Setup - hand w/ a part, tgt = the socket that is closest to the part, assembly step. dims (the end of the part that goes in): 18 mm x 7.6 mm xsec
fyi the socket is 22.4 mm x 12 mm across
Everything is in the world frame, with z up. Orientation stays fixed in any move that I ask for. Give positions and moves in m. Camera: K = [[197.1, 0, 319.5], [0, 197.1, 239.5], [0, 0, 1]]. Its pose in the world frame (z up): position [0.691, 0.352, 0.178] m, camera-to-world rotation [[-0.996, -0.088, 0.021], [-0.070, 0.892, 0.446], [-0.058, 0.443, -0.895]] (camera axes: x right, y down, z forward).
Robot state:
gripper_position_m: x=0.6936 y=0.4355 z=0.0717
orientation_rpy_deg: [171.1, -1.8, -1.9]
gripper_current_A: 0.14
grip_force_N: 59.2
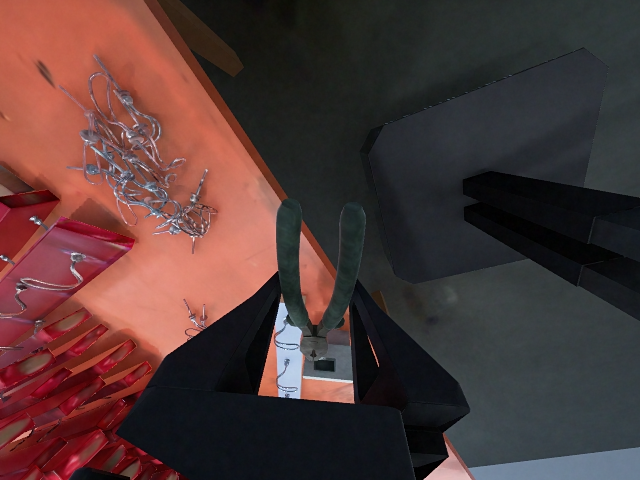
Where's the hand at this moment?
x=0.6936 y=0.4355 z=0.0717
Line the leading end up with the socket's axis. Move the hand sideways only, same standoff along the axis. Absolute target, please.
x=0.6811 y=0.4363 z=0.0734
